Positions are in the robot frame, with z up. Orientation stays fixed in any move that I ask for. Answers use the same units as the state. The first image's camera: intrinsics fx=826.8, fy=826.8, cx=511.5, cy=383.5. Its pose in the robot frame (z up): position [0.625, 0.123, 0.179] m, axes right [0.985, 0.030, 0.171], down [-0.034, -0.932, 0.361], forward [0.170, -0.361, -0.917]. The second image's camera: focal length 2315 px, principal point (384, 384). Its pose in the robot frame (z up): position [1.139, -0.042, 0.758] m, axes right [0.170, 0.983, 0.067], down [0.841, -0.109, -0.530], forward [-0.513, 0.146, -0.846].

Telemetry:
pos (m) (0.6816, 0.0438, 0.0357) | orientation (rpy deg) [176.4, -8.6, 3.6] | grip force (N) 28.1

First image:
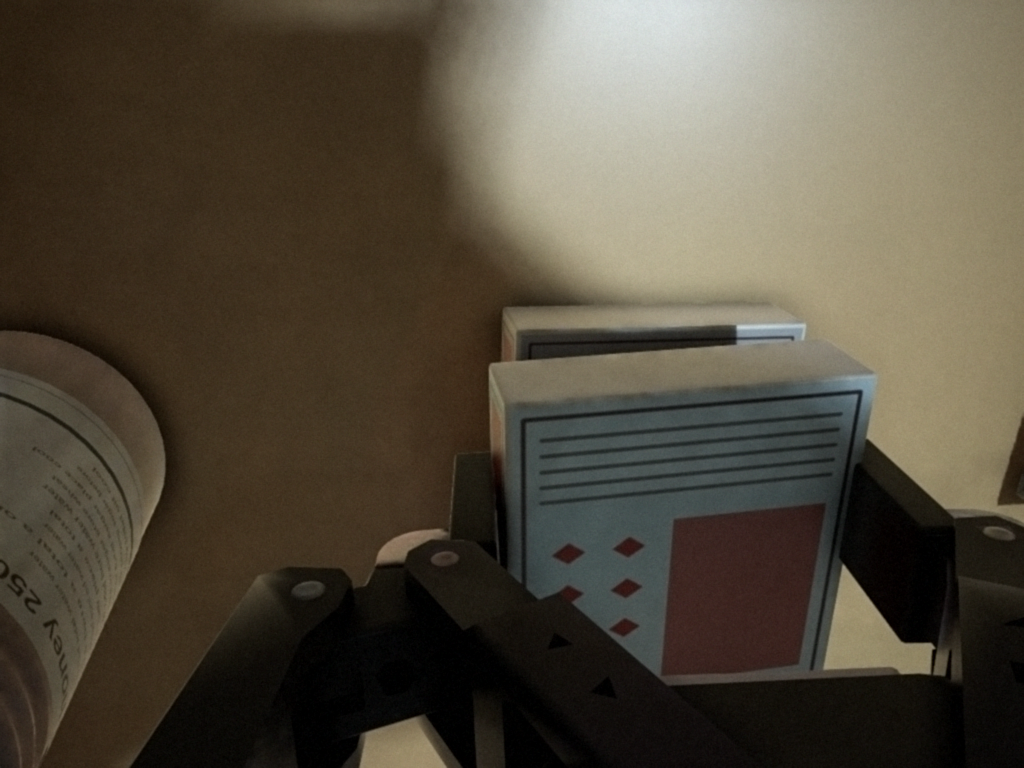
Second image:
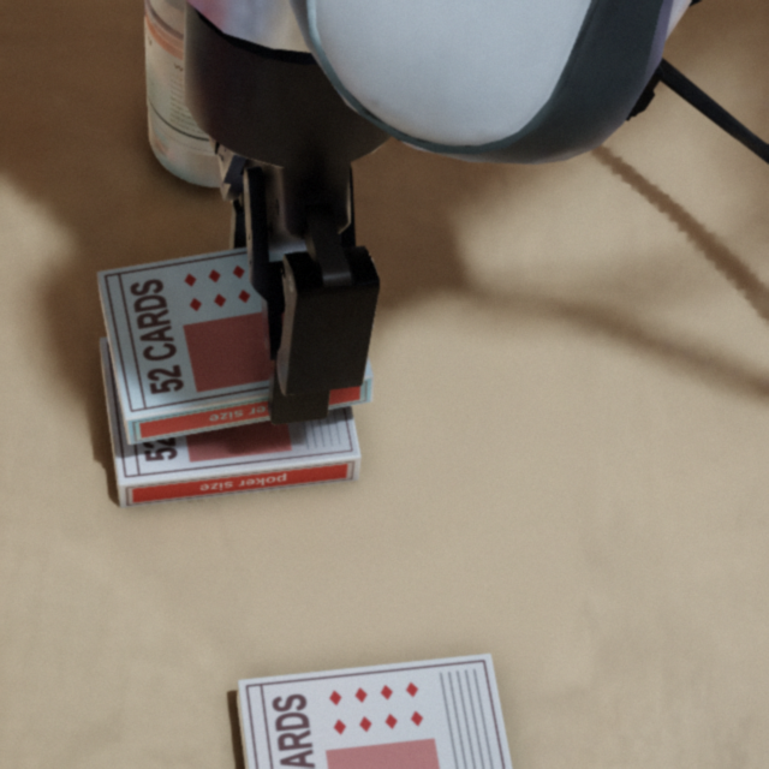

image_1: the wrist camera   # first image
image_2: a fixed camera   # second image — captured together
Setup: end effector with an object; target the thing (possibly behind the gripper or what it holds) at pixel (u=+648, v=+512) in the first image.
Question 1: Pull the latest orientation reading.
[176.4, -8.6, 3.6]
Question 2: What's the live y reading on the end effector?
0.0438 m
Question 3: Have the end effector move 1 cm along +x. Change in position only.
(0.0100, 0.0000, 0.0000)
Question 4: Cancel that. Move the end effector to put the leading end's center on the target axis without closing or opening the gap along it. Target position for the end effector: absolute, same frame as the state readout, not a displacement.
(0.6887, 0.0408, 0.0357)
